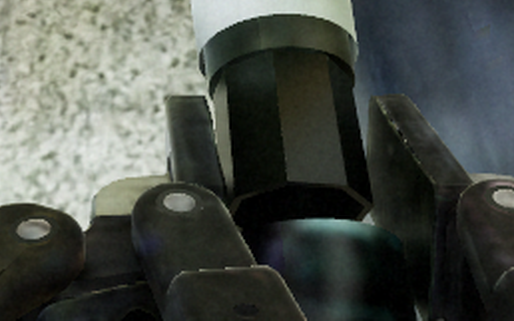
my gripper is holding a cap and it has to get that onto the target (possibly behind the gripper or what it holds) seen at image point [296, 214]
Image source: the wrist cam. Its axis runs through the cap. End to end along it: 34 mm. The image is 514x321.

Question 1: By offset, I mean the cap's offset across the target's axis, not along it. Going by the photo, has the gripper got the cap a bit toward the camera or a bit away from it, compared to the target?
A bit toward the camera, 5.6 mm.
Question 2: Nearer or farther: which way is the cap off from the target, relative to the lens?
Nearer
